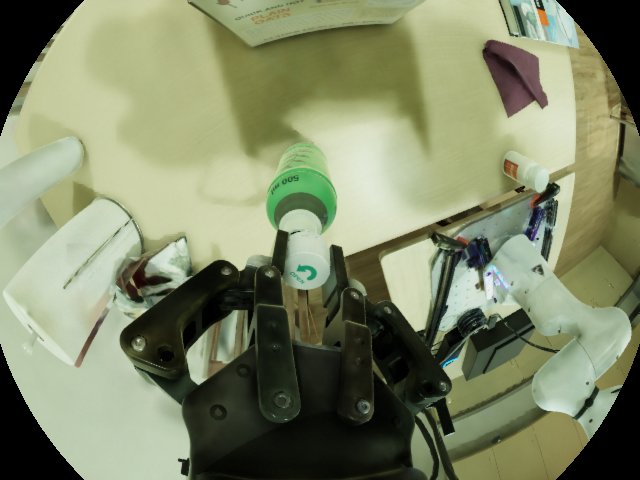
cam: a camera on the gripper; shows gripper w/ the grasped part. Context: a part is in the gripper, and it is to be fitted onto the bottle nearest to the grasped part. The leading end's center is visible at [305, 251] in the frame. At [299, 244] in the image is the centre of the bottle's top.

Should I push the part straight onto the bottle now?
No. Shift the part 4.0 mm left and 2.2 mm away from the camera. Then slide it straight on.
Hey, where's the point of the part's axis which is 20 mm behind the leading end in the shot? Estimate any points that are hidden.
[305, 272]
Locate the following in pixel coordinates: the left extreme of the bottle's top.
[281, 243]
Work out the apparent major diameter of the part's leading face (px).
47 px
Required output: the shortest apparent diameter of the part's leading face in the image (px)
38 px
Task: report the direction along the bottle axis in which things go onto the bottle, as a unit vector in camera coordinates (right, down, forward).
[-0.05, -0.56, 0.82]
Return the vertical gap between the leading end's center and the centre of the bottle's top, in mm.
10.6 mm
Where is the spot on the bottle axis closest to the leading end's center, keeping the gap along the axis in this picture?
[299, 253]
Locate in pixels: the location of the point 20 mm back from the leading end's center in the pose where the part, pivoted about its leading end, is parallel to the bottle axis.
[305, 272]
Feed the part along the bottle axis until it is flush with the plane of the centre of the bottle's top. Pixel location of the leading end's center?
[305, 241]
